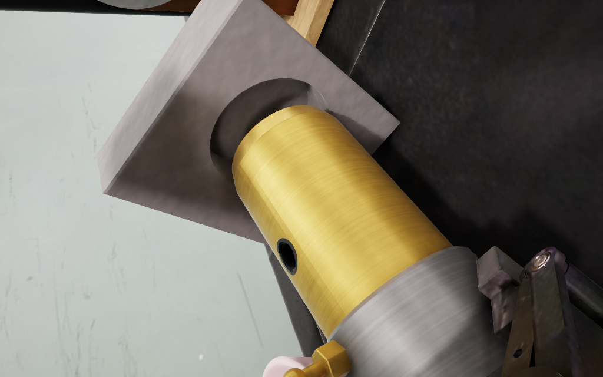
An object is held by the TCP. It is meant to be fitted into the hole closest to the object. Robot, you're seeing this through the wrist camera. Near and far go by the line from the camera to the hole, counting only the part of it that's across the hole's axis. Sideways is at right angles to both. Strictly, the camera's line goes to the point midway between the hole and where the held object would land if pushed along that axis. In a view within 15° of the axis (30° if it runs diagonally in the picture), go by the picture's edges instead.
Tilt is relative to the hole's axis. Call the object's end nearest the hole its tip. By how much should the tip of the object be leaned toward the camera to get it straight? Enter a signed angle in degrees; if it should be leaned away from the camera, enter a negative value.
-11.0°

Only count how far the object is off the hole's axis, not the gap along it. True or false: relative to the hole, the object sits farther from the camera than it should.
True

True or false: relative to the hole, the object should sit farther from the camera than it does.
False

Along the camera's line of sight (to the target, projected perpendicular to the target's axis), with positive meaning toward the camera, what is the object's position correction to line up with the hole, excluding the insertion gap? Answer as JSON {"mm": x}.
{"mm": 4.3}
